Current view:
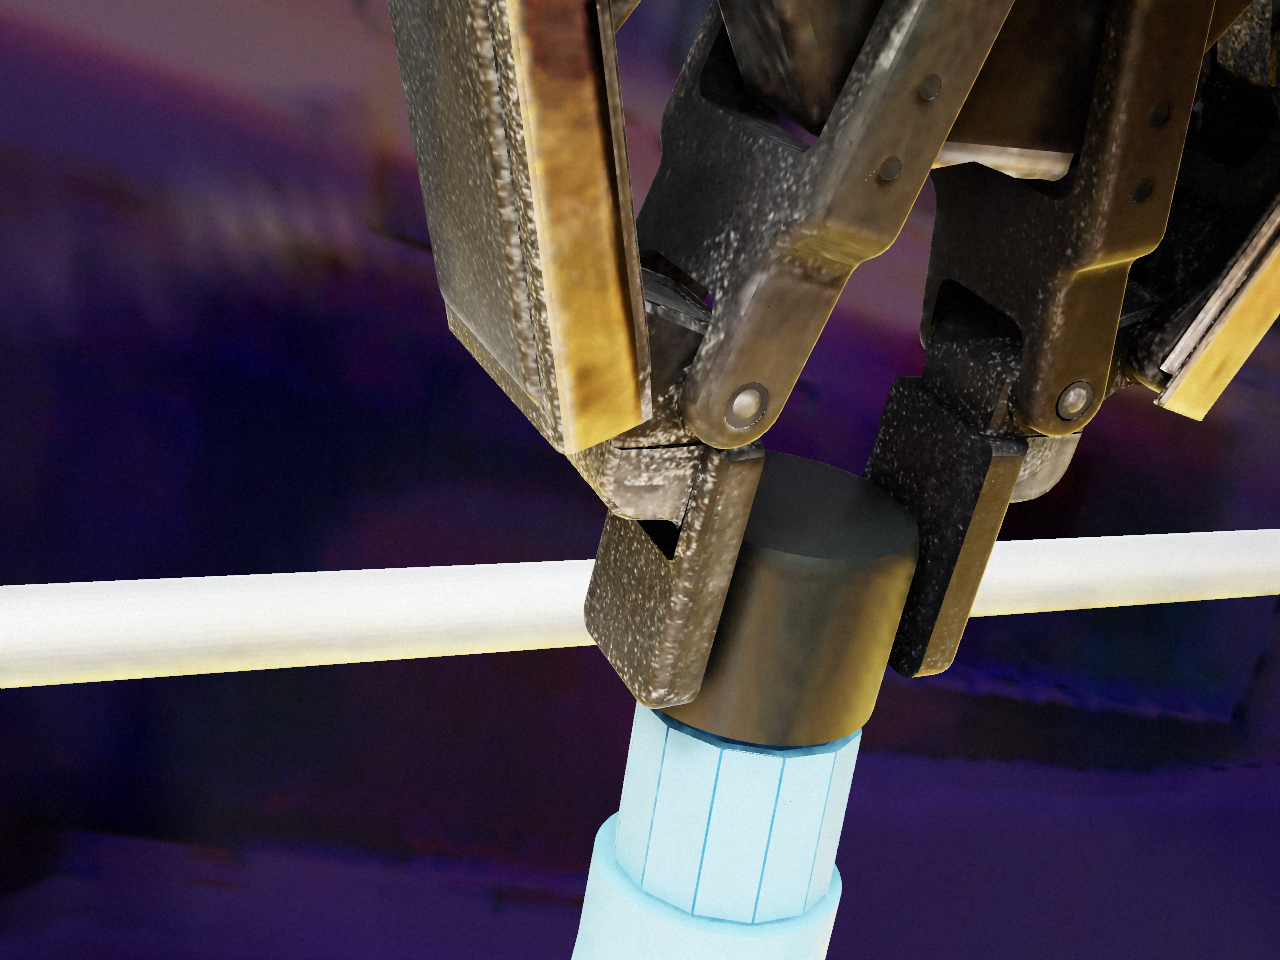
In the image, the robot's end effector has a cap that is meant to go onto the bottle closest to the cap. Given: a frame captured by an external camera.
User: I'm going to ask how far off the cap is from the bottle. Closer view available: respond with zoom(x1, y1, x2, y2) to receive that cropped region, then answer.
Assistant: zoom(480, 440, 980, 940)
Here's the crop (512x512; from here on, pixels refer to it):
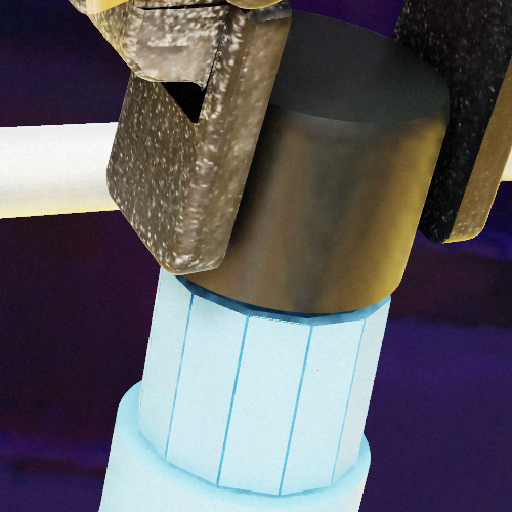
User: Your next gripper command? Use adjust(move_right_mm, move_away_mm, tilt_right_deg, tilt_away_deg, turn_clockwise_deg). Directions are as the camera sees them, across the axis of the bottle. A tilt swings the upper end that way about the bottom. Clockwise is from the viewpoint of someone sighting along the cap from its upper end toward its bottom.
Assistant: adjust(1.6, -0.9, -2, 4, 0)
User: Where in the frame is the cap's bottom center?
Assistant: (269, 238)
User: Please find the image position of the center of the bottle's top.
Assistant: (276, 267)
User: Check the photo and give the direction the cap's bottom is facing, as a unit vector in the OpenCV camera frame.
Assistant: [-0.18, 0.91, 0.37]
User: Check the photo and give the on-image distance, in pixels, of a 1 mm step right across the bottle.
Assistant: 7.3
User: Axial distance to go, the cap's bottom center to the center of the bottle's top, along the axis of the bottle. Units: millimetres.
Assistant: 3.7 mm
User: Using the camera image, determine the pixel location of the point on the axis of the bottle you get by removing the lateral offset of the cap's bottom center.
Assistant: (280, 243)
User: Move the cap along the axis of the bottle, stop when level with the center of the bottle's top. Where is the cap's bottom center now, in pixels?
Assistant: (265, 263)
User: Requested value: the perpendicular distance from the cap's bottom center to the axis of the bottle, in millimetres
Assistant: 1.8 mm
